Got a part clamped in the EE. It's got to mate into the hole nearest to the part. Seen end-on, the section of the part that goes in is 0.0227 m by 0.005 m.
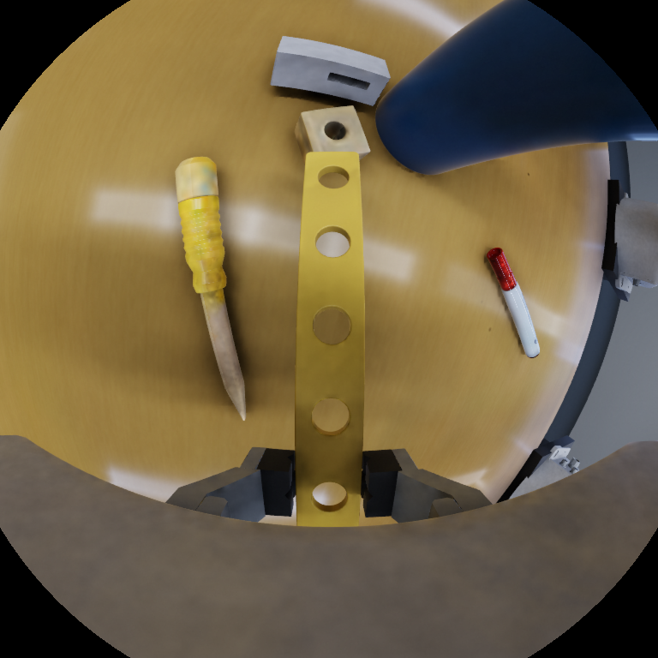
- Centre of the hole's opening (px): (348, 81)
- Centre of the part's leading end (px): (332, 154)
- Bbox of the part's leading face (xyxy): [307, 150, 358, 158]
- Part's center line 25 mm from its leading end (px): (332, 198)
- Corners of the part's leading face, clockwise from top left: (307, 150), (358, 151), (357, 158), (308, 157)
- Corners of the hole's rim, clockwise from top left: (329, 72), (370, 83), (366, 90), (326, 79)
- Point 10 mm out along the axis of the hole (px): (349, 89)
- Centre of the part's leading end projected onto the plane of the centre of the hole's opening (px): (332, 85)
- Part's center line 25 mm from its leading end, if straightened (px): (333, 198)

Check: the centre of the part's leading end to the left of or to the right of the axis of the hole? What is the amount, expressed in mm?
Left, 9 mm

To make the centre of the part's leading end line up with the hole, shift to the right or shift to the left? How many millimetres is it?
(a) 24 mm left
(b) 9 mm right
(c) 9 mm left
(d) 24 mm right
b

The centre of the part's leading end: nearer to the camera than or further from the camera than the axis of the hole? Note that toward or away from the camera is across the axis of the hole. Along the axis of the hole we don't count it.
Further

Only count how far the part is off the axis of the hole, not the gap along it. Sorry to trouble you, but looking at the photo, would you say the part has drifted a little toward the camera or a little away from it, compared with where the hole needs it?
away

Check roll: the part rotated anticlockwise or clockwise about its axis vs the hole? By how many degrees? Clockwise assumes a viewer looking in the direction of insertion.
Anticlockwise, 16 degrees

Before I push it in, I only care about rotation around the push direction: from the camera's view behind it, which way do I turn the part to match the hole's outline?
Clockwise

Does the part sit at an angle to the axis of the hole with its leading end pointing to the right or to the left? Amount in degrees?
Right, 1 degree

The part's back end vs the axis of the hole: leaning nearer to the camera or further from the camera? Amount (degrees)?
Nearer, 1 degree
